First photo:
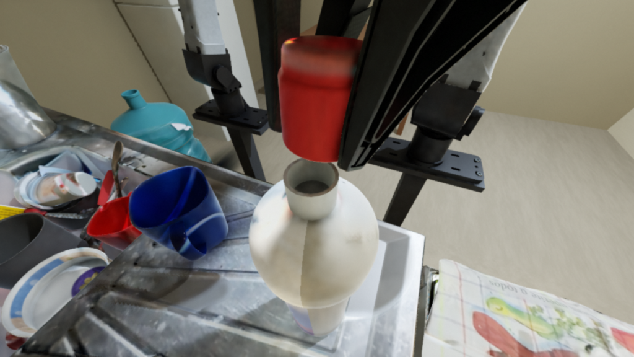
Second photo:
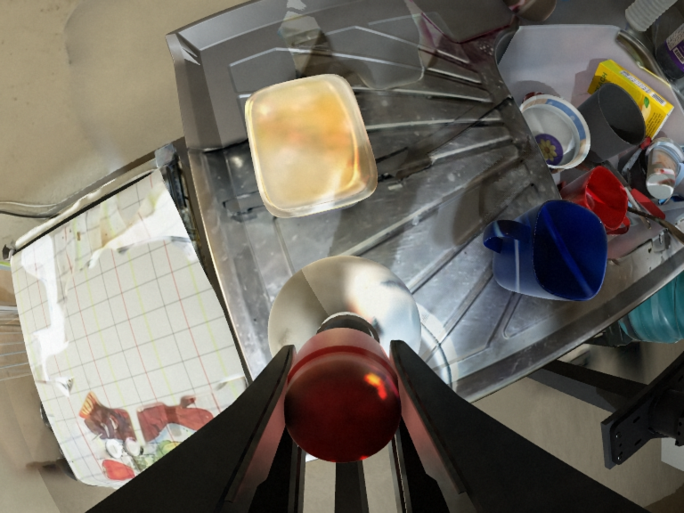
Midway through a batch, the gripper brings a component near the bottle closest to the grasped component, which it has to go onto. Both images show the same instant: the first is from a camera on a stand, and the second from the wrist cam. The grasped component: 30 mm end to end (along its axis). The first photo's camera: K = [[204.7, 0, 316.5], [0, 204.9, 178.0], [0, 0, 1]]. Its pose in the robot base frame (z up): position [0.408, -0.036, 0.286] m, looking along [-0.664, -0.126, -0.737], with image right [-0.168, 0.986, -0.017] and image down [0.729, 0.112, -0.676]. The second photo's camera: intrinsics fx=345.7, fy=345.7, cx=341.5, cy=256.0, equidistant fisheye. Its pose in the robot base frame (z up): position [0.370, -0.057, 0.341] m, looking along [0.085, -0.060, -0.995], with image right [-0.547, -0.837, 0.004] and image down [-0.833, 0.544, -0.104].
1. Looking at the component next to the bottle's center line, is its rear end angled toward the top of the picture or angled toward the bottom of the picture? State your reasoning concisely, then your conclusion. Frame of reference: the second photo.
Leading end at (342, 373)
30 mm back along its center line: (342, 418)
If it were straight, that would be at (342, 406)
The difference has a component of 12.9 px toward the bottom of the picture
At about 4.4 px/mm, that's 12.9 / 4.4 = 2.9 mm
Its rear end leans asin(2.9 / 30) = 6° that way, so its leading end points toward the top of the picture
Answer: Down

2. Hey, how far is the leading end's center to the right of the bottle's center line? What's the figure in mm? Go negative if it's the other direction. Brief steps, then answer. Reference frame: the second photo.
Leading end at (342, 373), bottle at (346, 347)
Gap along the axis ≈ 15.0 mm
Pushed straight on, it lands at (341, 362)
Its miss has a component of 4.8 px left
Scale that way ≈ 3.01 px/mm
Offset = 4.8 / 3.01 = 1.6 mm
Answer: -1.6

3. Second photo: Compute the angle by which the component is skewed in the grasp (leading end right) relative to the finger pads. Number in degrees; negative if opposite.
0

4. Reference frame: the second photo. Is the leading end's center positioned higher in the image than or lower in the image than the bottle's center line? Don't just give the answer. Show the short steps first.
Leading end at (342, 373), bottle at (346, 347)
Gap along the axis ≈ 15.0 mm
Pushed straight on, it lands at (341, 362)
Its miss has a component of 15.1 px toward the bottom of the picture
Scale that way ≈ 2.92 px/mm
Offset = 15.1 / 2.92 = 5.2 mm
Answer: Lower

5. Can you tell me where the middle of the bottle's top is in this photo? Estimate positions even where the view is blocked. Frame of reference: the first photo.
(311, 174)

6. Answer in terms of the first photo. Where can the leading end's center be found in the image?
(322, 140)

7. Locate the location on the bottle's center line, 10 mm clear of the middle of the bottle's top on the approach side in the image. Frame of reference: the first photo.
(310, 155)

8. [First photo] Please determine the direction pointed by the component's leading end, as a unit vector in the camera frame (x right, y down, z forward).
[-0.05, 0.73, 0.69]

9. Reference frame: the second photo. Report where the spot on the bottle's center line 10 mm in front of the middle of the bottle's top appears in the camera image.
(347, 353)

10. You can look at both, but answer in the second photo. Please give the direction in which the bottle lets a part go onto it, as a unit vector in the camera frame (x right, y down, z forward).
[0.00, 0.10, 0.99]

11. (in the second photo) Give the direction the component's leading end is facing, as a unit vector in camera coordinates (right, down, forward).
[-0.01, 0.01, 1.00]

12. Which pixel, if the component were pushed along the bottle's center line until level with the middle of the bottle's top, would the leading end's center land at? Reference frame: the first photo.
(322, 169)

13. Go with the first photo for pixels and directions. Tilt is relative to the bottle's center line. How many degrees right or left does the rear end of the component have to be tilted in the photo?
4° left.

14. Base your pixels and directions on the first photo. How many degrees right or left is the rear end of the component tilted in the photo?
4° right.
